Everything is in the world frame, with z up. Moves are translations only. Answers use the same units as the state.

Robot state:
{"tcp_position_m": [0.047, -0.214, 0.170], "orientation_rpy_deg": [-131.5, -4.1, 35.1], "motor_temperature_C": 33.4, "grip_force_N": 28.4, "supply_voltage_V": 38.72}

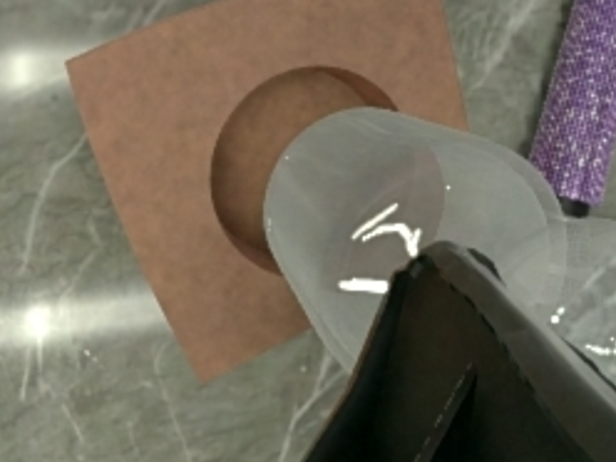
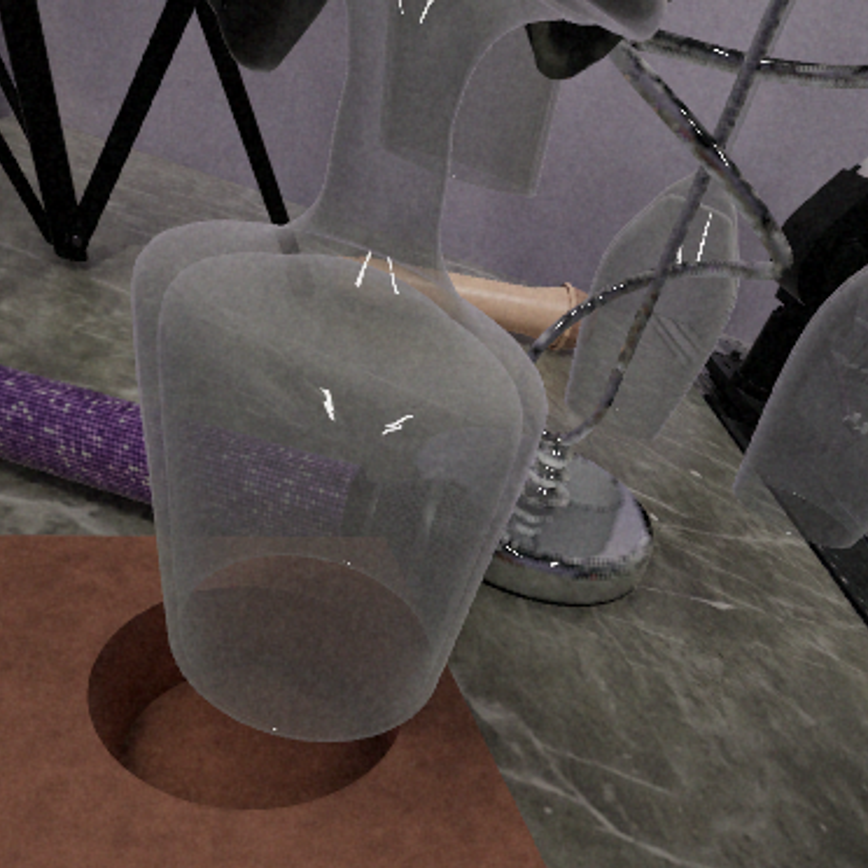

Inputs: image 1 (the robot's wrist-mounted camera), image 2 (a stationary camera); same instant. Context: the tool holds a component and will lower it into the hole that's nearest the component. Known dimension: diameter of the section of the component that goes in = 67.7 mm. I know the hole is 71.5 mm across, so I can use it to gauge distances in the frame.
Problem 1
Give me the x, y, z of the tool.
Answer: [0.047, -0.214, 0.170]

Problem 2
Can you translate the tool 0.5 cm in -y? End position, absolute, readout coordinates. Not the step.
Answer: [0.047, -0.219, 0.170]
